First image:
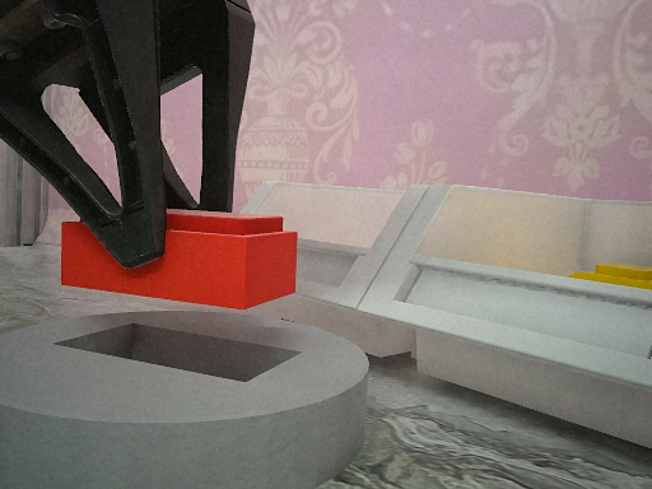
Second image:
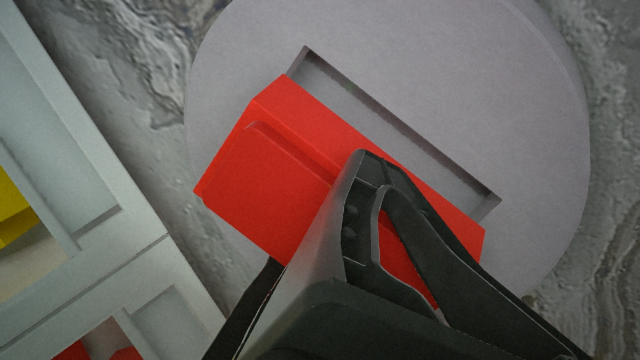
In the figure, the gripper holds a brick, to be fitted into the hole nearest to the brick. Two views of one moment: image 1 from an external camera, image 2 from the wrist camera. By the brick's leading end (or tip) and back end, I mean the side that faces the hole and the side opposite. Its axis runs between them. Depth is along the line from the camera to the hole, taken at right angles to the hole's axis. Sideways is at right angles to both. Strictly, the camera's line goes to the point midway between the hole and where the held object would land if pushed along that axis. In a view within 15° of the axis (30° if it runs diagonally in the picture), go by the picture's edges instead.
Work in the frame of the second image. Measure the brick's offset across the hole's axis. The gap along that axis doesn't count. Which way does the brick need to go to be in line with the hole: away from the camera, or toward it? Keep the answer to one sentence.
It needs to go away from the camera.
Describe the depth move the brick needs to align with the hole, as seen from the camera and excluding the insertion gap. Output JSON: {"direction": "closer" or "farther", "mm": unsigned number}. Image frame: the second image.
{"direction": "farther", "mm": 1.5}
